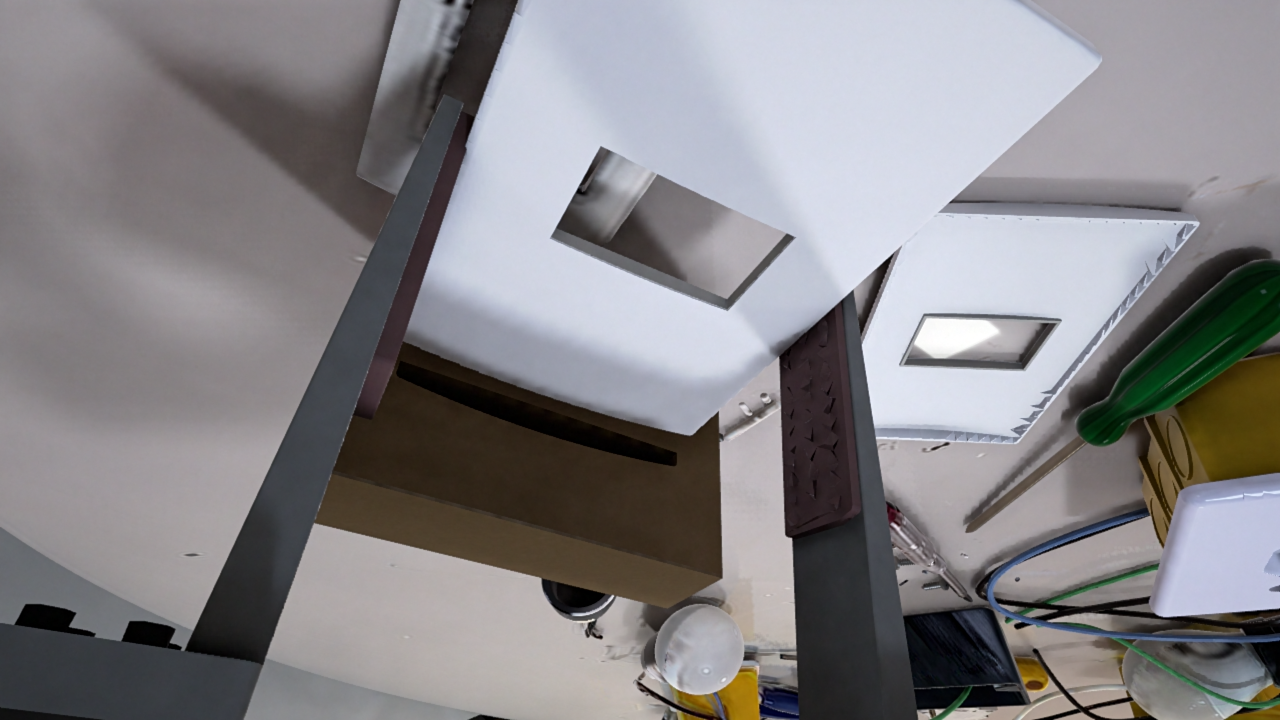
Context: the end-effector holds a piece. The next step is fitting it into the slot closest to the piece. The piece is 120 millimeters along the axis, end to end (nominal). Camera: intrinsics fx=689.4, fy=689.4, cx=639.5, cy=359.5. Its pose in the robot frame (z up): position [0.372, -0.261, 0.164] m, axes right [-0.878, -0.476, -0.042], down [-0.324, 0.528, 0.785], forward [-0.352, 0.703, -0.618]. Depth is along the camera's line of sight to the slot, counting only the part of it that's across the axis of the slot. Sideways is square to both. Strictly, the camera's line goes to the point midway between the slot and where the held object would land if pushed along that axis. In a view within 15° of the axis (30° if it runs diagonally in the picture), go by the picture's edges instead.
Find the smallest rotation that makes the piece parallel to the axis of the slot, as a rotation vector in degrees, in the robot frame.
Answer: [0, 0, -1]
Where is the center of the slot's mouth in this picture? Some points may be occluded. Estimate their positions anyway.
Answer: (547, 421)
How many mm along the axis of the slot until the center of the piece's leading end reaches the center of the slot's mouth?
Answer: 14.9 mm
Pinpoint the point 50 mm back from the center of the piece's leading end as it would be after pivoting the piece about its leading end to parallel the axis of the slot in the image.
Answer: (651, 265)
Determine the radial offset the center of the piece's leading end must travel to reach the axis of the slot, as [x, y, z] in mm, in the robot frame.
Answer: [-4.1, 0.0, -0.1]
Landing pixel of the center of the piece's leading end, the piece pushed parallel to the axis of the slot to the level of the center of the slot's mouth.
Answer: (532, 417)
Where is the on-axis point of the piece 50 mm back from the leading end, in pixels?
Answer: (647, 262)
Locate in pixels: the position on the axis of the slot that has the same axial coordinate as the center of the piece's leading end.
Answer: (569, 394)
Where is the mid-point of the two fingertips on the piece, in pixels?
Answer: (647, 231)
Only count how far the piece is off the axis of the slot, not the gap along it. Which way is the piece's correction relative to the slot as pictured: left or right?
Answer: Right
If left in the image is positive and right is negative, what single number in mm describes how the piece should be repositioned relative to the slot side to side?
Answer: -3.7 mm
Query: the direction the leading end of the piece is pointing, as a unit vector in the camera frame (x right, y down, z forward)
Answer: [-0.46, 0.54, 0.71]
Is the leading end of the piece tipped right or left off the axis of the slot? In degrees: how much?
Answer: Right, 1 degree
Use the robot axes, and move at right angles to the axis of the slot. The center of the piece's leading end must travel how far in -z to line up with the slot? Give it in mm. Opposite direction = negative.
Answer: 0.1
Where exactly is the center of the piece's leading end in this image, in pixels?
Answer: (554, 389)
